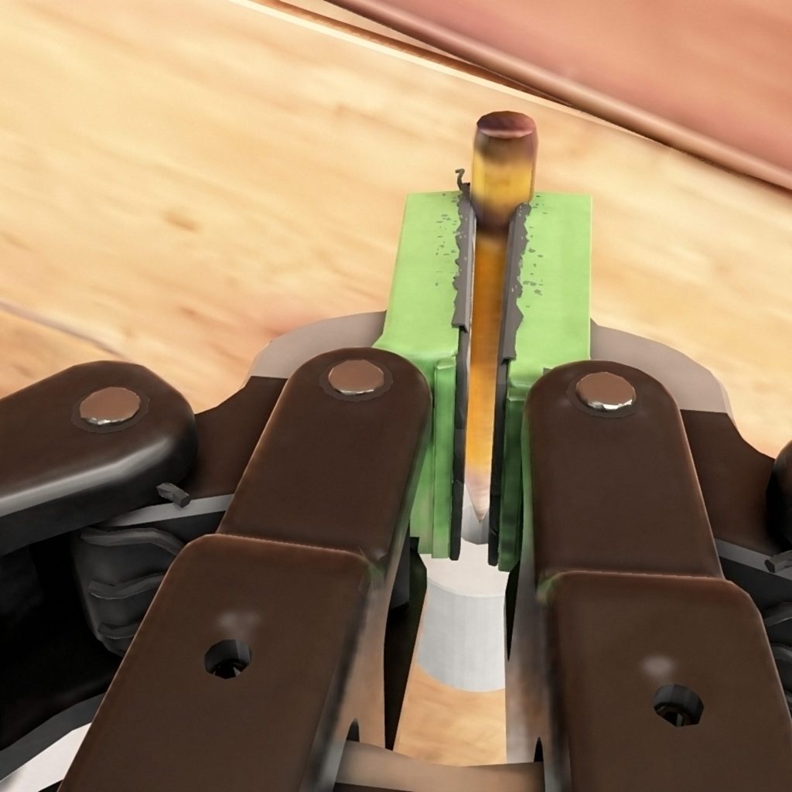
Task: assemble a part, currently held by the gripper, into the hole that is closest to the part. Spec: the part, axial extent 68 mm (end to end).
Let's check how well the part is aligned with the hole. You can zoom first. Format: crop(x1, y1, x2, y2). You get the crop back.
crop(380, 410, 660, 690)
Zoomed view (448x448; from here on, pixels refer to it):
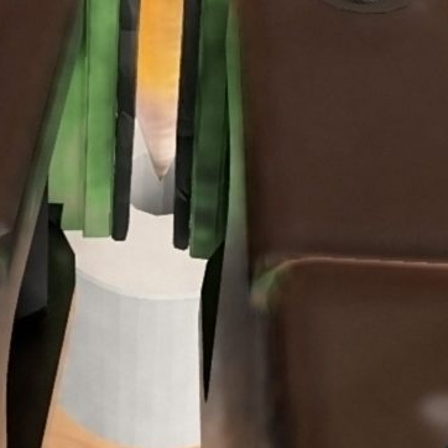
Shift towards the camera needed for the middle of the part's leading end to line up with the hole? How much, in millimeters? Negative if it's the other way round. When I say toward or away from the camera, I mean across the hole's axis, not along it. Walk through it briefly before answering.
Leading end at (159, 181), hole at (160, 182)
Gap along the axis ≈ 9.6 mm
Pushed straight in, it lands at (157, 240)
Its miss has a component of 57.5 px closer to the camera
Scale that way ≈ 7.76 px/mm
Offset = 57.5 / 7.76 = 7.4 mm
Final answer: -7.4
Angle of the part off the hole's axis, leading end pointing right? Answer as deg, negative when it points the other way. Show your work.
Leading end at (159, 181)
20 mm back along its center line: (168, 39)
If it were straight, that would be at (165, 41)
The difference has a component of 3.4 px right
At about 11.31 px/mm, that's 3.4 / 11.31 = 0.3 mm
Its back end leans asin(0.3 / 20) = 1° that way, so its leading end points left
Final answer: -1
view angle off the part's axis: 39°
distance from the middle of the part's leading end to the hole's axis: 7.4 mm
